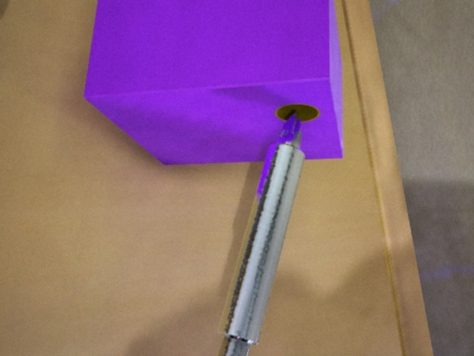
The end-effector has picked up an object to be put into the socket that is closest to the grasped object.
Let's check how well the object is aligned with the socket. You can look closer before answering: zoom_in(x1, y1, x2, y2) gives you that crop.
zoom_in(210, 30, 410, 230)
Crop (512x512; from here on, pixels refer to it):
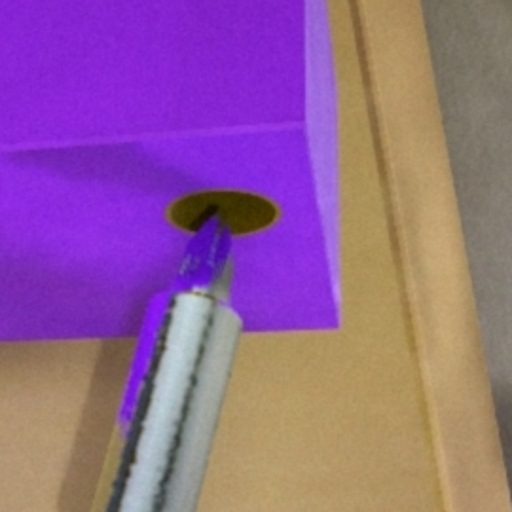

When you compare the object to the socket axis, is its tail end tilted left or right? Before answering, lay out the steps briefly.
Leading end at (222, 212)
30 mm back along its center line: (149, 492)
If it were straight, that would be at (219, 507)
The difference has a component of 69.0 px left
At about 10.8 px/mm, that's 69.0 / 10.8 = 6.4 mm
Its tail end leans asin(6.4 / 30) = 12° that way, so its leading end points right
=> Left

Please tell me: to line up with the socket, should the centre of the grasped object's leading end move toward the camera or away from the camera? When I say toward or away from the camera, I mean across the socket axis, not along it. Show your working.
Leading end at (222, 212), socket at (222, 214)
Gap along the axis ≈ 1.4 mm
Pushed straight in, it lands at (223, 199)
Its miss has a component of 14.2 px toward the camera
Scale that way ≈ 4.14 px/mm
Offset = 14.2 / 4.14 = 3.4 mm
=> Away
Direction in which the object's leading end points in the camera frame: [0.26, -0.91, 0.33]
